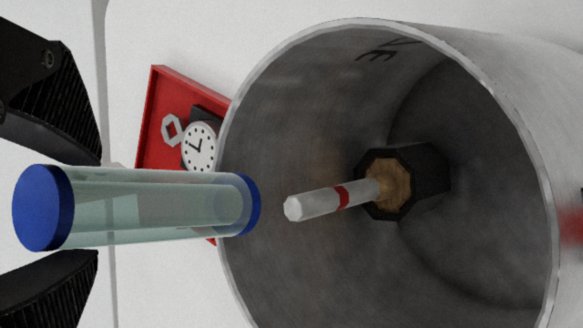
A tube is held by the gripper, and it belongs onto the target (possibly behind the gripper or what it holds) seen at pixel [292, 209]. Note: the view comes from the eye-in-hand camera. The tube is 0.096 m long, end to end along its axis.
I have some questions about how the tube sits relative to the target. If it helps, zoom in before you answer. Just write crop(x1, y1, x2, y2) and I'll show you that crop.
crop(130, 128, 330, 328)
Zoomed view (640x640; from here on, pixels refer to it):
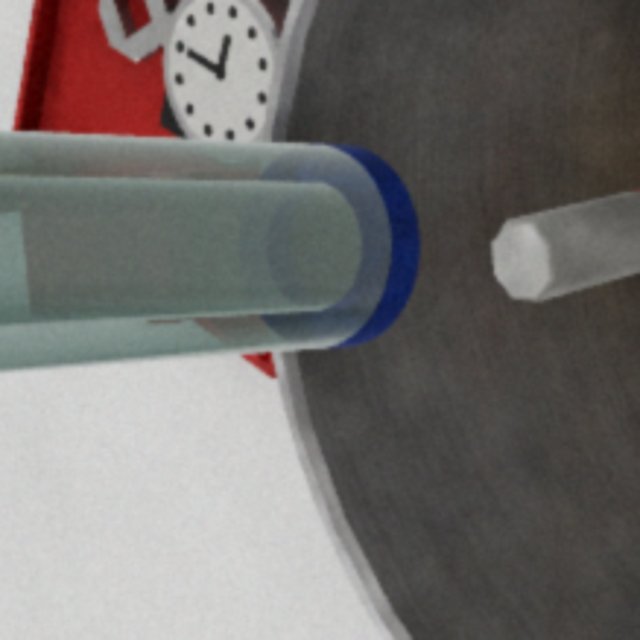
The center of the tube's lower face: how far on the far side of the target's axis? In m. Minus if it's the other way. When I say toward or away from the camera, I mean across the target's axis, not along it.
+0.005
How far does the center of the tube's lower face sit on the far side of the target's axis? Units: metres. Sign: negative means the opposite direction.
+0.005
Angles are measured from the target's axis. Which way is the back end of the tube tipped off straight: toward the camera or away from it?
The back end is tipped toward the camera.
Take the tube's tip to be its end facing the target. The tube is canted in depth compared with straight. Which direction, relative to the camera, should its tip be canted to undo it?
Toward the camera
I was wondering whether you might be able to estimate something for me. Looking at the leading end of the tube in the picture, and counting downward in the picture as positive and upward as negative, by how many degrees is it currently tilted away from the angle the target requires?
+7.8°
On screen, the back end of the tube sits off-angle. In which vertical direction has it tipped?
Up
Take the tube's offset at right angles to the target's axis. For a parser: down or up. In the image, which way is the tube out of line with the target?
up
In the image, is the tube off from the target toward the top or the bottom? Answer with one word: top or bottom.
top
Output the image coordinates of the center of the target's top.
[519, 261]
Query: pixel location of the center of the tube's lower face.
[342, 245]
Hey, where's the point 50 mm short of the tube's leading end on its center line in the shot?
[58, 250]
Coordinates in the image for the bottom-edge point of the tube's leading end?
[357, 345]
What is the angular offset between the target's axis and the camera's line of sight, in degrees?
42.2°
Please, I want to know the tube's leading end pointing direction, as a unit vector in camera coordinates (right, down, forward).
[0.60, 0.04, 0.80]
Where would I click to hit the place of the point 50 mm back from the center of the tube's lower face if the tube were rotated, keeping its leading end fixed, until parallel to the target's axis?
[41, 314]
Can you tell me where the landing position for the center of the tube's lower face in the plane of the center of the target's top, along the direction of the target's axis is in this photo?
[483, 213]
